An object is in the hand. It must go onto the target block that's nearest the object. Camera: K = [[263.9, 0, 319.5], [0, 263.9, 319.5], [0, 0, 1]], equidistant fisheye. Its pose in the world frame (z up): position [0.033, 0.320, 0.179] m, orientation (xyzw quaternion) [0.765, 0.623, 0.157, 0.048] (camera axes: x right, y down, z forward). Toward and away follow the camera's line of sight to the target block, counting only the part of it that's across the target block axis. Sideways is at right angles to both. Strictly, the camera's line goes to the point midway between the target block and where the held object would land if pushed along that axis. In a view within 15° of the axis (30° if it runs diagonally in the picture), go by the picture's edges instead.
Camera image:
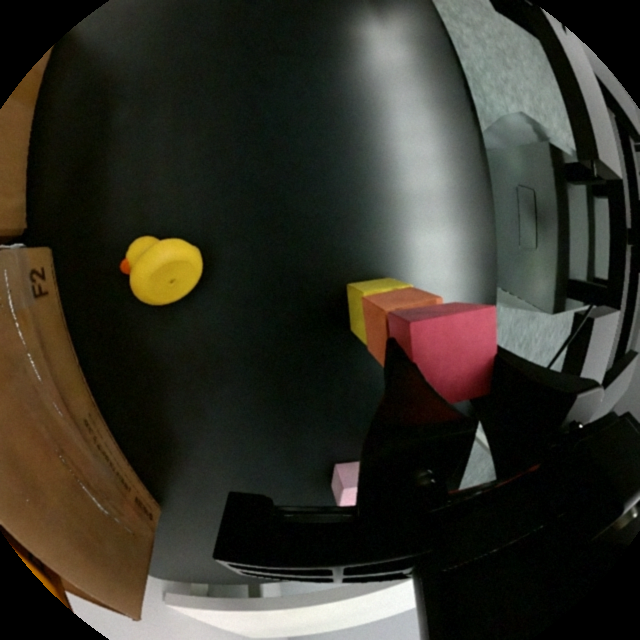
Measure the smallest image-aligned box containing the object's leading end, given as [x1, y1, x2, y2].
[386, 301, 458, 380]

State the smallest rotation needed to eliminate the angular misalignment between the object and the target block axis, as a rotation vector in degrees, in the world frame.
[-10, 10, 0]

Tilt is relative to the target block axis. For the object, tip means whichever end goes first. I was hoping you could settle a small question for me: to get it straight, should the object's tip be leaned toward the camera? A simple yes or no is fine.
Yes

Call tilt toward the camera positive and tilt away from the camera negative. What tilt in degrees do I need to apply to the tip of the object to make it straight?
+15°

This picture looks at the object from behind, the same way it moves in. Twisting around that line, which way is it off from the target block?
Clockwise.

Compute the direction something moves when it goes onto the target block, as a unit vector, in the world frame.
[0.00, 0.00, -1.00]

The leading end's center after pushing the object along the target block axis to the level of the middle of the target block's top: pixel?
[418, 336]

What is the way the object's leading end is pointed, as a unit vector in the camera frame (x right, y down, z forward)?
[0.03, -0.13, 0.99]

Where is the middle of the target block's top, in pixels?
[417, 336]

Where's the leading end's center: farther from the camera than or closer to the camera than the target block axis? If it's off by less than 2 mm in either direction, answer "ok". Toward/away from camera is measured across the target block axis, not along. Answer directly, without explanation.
ok

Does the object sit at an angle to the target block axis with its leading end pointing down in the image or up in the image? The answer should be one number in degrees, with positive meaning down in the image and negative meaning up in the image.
1

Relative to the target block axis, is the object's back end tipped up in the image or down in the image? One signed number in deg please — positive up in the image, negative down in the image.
1

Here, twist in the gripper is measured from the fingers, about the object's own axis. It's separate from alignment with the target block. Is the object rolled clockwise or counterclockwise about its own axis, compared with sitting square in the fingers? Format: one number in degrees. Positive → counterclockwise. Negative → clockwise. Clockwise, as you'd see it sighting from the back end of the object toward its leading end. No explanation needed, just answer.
5

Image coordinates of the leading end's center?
[425, 341]

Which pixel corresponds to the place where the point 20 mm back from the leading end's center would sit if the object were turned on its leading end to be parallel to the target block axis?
[449, 357]

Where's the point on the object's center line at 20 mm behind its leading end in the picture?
[442, 351]

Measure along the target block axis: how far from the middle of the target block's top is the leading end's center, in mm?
7 mm
